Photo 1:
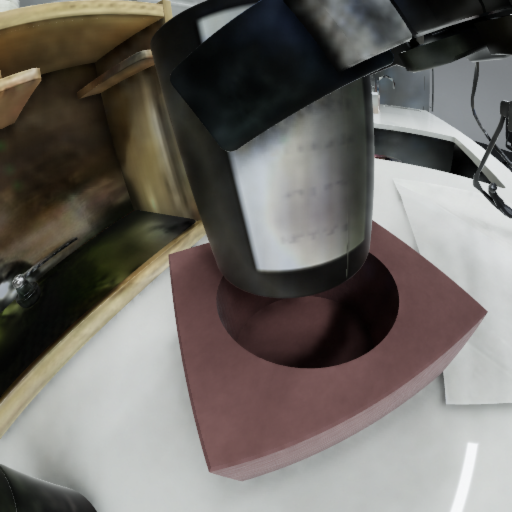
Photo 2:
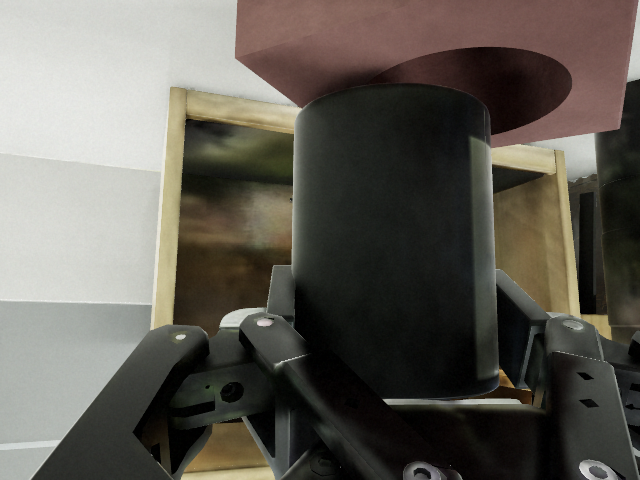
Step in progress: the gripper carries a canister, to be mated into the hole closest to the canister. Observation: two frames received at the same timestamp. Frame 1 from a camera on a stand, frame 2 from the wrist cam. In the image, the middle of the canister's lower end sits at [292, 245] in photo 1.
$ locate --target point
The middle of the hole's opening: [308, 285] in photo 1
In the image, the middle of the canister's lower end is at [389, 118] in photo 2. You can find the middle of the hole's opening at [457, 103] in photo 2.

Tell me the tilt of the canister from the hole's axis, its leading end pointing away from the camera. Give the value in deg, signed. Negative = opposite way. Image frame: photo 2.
-4
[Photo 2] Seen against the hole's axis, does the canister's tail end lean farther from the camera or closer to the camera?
Farther
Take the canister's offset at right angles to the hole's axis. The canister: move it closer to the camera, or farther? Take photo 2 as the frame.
Closer
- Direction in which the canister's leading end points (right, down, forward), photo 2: [0.01, -1.00, 0.09]
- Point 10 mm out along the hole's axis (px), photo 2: [458, 133]
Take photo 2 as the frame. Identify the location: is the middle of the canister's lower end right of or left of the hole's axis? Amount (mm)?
21.6 mm left
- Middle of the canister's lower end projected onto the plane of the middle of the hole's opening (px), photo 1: [292, 250]
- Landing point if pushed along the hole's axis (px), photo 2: [389, 111]
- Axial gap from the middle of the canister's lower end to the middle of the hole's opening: 2.5 mm
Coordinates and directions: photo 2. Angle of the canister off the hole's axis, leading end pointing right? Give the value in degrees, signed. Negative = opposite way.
+1
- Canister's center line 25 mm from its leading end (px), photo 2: [389, 193]
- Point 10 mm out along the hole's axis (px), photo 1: [309, 262]
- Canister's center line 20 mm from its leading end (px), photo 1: [286, 201]
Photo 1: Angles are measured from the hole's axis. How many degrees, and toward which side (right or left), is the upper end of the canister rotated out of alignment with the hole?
4° to the left
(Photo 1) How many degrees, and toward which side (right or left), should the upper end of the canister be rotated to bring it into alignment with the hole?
4° to the right
